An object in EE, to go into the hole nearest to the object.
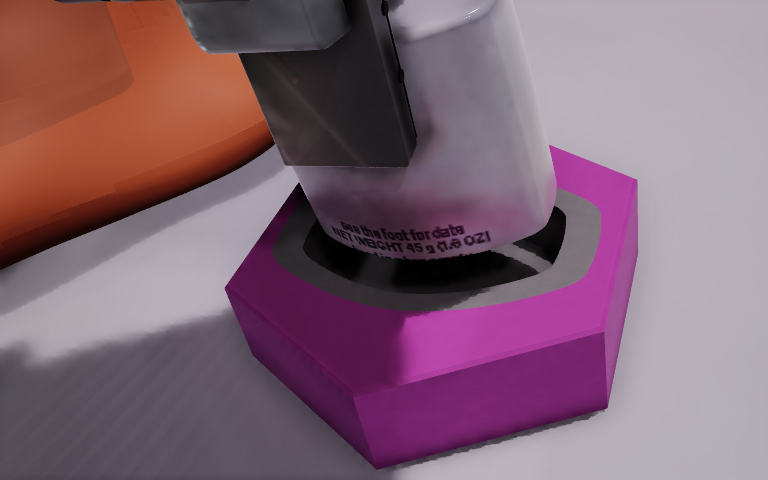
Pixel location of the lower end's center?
(435,203)
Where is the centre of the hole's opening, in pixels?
(431,231)
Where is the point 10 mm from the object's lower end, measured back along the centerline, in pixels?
(421,165)
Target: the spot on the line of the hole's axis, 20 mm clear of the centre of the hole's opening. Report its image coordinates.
(413,147)
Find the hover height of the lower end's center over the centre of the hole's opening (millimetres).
6.6 mm
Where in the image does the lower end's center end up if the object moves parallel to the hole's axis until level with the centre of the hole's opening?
(440,230)
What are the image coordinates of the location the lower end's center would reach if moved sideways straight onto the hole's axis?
(425,205)
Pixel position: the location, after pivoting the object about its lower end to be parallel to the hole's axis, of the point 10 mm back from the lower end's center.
(427,161)
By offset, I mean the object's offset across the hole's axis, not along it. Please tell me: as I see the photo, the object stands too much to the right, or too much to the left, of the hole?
Too much to the right
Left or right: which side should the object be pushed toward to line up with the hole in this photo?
left
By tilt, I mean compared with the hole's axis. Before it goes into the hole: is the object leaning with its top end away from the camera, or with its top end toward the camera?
toward
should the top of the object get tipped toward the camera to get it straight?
no
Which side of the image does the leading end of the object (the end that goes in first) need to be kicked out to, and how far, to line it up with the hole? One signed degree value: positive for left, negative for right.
7°
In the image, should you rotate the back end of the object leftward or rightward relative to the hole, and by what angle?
Rightward, 7°
